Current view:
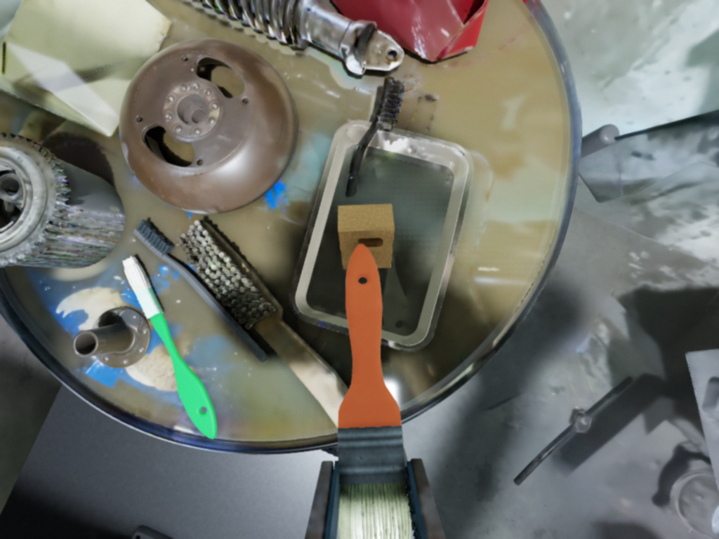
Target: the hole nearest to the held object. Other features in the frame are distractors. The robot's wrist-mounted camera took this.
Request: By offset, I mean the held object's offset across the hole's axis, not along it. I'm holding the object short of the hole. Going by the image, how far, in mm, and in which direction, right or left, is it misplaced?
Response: 6.1 mm, left
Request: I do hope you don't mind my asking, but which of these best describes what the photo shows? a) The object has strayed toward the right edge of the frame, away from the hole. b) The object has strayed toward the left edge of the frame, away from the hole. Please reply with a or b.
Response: b
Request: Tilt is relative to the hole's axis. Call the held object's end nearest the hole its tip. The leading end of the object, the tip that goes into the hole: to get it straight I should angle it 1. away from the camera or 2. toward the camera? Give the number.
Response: 1
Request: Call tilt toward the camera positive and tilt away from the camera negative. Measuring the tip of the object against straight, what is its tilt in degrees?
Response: +10.9°
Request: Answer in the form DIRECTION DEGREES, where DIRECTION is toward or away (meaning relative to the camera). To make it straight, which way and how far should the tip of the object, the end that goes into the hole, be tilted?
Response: away 10.9
